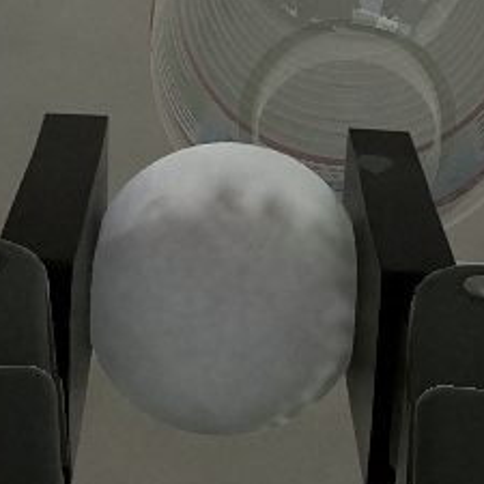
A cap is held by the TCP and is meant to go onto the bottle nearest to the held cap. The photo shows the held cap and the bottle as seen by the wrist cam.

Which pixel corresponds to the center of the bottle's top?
(346, 150)
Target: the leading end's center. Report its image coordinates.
(226, 269)
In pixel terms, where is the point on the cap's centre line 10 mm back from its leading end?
(226, 309)
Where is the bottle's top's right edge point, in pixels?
(440, 160)
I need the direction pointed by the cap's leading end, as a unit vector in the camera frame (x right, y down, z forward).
[-0.06, -0.22, 0.97]
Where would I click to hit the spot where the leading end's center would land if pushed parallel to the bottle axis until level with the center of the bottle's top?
(241, 198)
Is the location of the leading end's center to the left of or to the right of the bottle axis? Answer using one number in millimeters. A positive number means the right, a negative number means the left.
-11.9
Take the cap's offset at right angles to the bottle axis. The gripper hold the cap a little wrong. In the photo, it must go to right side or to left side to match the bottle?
Right side
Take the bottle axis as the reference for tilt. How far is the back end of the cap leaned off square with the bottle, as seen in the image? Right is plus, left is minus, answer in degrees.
5°
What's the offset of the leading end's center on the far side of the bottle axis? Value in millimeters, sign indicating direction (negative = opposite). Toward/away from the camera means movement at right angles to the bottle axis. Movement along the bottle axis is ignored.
7.5
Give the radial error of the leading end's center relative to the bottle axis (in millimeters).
14.1
